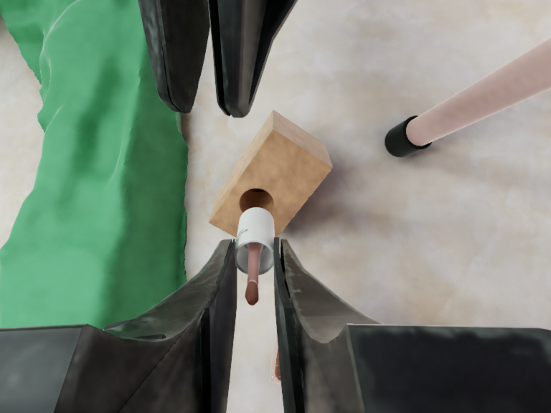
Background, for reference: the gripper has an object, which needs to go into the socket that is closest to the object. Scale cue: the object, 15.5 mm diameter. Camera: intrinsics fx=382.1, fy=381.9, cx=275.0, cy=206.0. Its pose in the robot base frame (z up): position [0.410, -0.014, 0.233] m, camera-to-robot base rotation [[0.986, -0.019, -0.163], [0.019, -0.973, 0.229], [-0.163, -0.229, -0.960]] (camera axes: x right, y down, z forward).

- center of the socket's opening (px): (256, 203)
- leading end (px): (256, 222)
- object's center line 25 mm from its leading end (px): (254, 249)
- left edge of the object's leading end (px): (239, 221)
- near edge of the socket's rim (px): (257, 188)
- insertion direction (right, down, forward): [0.00, -0.49, 0.87]
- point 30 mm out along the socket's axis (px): (253, 236)
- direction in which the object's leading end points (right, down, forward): [-0.02, -0.38, 0.92]
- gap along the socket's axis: 0.024 m
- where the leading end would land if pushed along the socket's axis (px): (258, 197)
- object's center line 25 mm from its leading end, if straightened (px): (253, 256)

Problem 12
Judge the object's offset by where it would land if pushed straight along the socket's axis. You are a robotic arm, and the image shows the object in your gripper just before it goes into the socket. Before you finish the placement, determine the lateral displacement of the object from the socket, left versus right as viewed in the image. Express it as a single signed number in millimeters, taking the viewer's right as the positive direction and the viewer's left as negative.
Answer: +1 mm

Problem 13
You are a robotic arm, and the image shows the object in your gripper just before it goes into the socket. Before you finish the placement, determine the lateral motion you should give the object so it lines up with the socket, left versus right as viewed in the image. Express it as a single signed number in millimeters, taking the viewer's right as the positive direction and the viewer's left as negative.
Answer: -1 mm

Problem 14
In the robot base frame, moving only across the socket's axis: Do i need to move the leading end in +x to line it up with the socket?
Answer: no

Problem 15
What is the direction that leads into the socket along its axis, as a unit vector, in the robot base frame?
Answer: [-0.13, 0.67, -0.73]

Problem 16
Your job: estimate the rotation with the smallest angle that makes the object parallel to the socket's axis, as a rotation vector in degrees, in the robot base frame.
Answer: [6, -1, -2]

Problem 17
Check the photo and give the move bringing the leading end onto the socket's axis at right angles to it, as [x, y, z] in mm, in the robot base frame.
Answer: [-1.5, -2.6, -2.1]

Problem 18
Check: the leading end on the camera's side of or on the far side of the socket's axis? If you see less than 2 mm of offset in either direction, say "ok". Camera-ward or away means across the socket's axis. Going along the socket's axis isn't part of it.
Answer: camera's side

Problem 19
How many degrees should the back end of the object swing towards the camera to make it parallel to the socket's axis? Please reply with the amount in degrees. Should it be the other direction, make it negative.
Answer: -7

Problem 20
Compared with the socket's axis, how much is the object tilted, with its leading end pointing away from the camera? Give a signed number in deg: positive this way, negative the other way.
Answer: 7

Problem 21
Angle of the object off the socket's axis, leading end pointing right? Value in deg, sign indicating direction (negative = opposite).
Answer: 0

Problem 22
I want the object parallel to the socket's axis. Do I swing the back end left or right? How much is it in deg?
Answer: 0°
